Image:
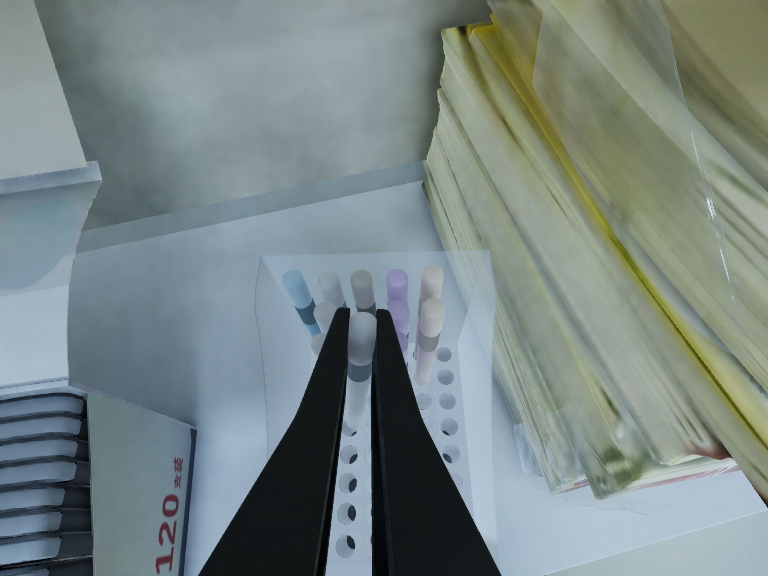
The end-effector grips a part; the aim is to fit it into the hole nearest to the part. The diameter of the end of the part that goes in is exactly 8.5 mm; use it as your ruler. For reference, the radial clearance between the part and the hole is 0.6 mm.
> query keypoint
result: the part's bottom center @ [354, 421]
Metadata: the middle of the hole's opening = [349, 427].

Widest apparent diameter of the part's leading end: 16 px
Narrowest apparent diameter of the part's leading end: 15 px
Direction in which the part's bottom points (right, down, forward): [-0.08, 0.47, 0.88]
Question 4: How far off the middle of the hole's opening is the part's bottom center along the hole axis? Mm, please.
Unclear from nearly end-on: about 0 to 9 mm. A side view would settle it.
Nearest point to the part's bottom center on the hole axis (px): [349, 426]
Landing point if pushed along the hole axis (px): [354, 421]
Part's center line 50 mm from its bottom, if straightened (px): [342, 400]
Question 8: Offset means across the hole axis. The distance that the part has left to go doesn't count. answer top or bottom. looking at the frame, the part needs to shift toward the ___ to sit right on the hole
bottom
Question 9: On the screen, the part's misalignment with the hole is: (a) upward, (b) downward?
(a) upward
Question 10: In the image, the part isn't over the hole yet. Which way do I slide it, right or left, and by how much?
Left, 2.7 mm
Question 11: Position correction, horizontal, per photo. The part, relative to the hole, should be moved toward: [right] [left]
Left
